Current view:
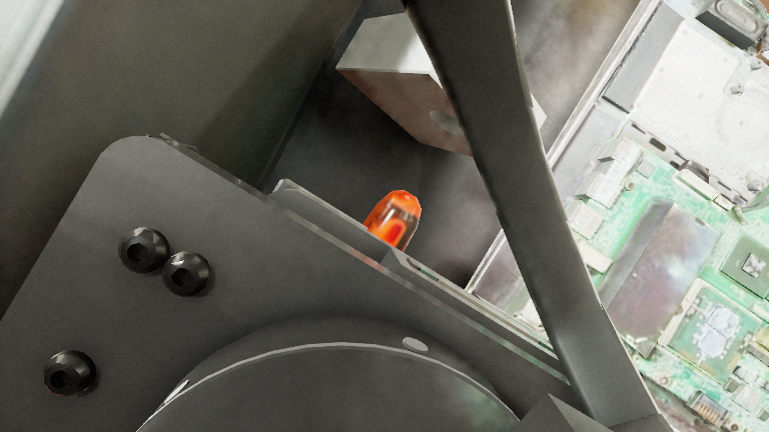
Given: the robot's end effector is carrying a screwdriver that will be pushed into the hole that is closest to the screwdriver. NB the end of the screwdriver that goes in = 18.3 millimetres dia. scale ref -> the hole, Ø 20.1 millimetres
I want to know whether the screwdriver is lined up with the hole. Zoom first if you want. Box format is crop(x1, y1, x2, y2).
crop(350, 50, 560, 260)
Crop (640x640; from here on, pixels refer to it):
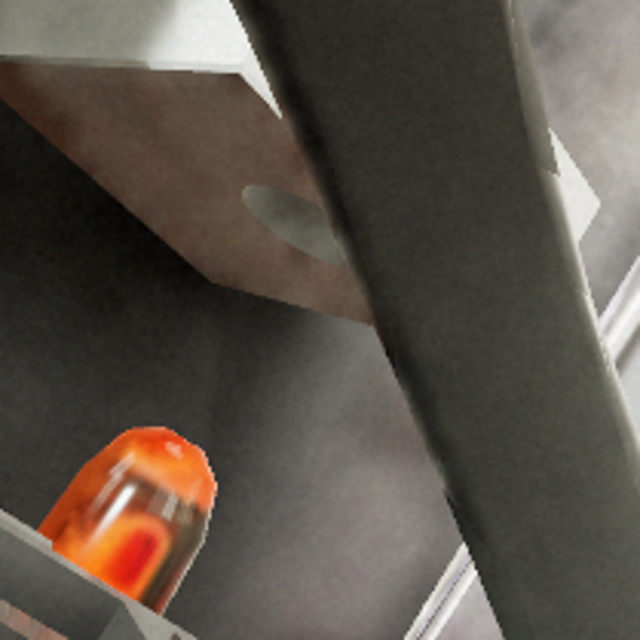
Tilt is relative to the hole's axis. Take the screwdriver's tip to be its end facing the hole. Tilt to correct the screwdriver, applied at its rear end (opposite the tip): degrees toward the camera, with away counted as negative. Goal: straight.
6°
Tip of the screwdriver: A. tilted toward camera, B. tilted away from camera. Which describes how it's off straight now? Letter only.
A
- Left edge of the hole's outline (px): (241, 190)
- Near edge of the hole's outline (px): (320, 207)
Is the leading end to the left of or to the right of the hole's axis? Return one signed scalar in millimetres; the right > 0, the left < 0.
0.1
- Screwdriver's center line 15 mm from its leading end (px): (119, 540)
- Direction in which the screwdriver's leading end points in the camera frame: [0.53, -0.84, -0.09]
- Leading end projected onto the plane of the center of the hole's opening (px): (321, 208)
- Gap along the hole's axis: 33.4 mm
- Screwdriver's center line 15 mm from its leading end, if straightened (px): (121, 543)
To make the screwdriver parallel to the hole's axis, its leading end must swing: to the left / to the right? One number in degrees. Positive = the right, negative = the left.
-1
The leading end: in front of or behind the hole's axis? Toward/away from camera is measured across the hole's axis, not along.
In front
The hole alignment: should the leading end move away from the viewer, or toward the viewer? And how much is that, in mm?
Away, 9.8 mm
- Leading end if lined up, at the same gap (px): (179, 444)
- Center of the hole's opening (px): (308, 229)
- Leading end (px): (183, 439)
